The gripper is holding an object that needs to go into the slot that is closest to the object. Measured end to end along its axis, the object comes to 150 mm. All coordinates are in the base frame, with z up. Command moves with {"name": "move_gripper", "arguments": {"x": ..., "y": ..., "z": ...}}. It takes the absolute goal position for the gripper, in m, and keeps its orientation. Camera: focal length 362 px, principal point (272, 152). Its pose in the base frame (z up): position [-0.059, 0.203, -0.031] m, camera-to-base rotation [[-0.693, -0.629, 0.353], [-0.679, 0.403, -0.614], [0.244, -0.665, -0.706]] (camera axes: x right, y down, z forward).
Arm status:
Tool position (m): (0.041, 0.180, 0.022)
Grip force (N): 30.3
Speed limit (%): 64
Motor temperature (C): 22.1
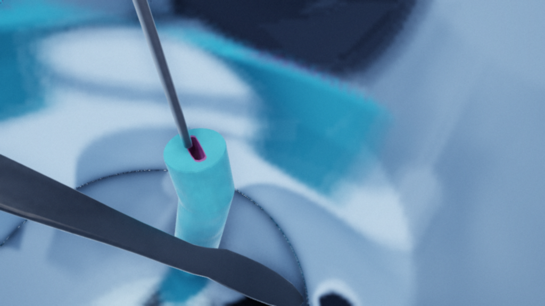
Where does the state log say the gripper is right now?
(0.041, 0.180, 0.022)
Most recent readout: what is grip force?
30.3 N
